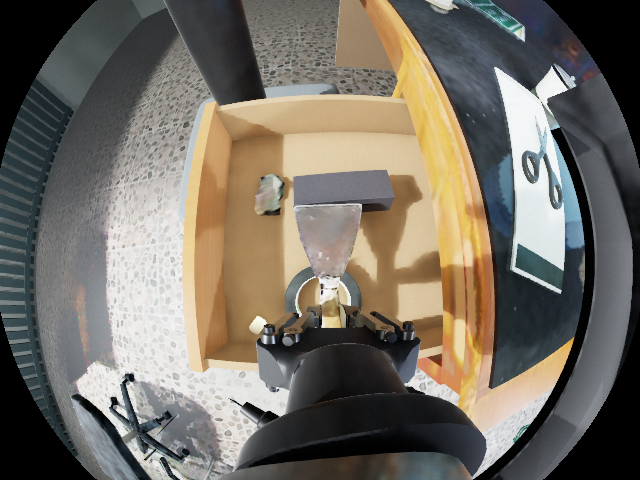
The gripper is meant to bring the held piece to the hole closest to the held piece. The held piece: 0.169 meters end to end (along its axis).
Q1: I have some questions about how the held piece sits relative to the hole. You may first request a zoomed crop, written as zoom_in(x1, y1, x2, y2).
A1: zoom_in(220, 110, 450, 340)
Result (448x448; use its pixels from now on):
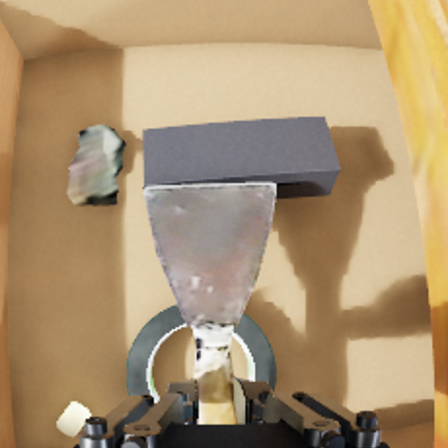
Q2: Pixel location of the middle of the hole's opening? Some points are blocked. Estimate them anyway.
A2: (238, 187)
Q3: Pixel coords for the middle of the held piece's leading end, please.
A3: (209, 183)
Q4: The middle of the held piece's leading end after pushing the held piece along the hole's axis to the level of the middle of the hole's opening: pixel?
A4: (207, 167)
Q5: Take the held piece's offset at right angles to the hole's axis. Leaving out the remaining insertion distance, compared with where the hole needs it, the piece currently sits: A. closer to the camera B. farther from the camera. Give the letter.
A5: A
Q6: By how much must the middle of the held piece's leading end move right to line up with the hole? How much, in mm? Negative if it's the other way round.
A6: 16
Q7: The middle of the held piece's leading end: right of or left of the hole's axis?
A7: Left
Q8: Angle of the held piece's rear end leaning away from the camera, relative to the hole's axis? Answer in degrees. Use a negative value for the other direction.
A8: 15
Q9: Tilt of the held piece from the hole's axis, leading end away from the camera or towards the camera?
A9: Towards
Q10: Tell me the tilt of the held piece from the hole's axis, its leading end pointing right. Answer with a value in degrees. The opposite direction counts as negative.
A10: 4
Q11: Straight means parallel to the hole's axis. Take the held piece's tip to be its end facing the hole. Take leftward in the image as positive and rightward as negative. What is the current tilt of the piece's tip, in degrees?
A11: -4°
